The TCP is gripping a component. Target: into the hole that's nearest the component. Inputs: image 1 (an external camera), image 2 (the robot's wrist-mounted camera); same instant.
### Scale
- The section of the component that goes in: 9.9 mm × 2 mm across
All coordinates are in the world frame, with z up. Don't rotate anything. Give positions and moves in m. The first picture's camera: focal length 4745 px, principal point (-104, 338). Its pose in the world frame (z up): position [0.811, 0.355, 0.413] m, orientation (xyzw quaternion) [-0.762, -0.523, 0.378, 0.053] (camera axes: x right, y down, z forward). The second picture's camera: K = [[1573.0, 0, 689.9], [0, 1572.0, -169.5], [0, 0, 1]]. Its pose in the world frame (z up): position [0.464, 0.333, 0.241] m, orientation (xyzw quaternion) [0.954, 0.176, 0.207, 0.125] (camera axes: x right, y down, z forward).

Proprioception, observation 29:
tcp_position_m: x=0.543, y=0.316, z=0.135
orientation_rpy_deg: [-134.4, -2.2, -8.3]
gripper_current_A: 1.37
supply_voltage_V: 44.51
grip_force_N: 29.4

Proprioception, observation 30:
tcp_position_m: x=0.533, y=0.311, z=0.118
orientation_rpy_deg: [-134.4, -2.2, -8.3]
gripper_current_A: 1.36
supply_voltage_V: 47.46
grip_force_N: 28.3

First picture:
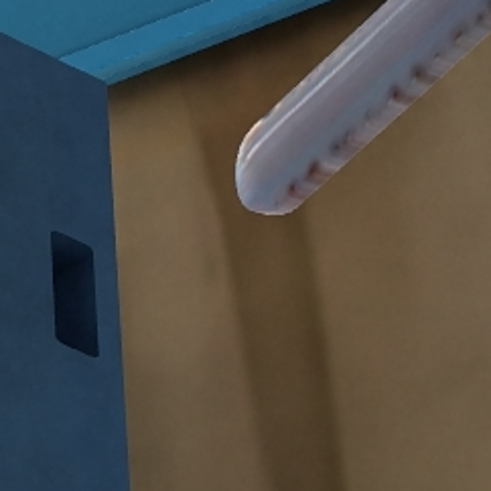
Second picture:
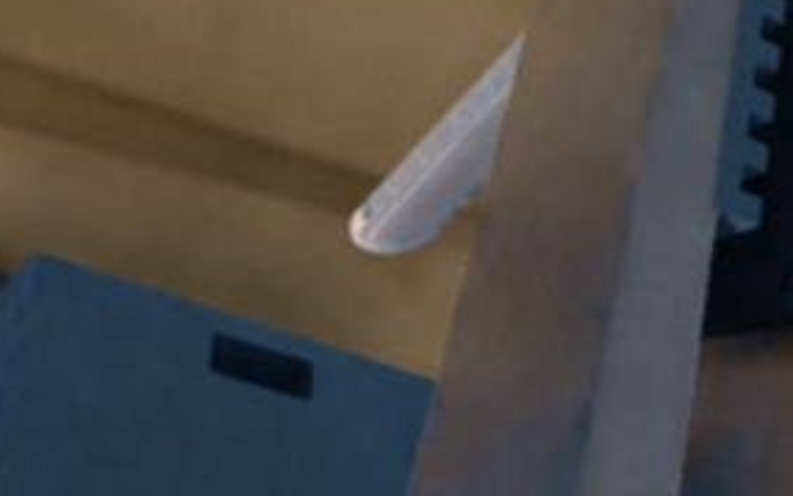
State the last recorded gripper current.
1.36 A
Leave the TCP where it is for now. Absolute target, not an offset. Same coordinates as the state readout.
x=0.533, y=0.311, z=0.118
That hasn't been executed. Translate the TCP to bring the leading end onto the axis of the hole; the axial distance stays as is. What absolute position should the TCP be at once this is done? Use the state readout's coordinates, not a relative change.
x=0.532, y=0.311, z=0.119
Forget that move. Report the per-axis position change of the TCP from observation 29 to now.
x=-0.010, y=-0.005, z=-0.017
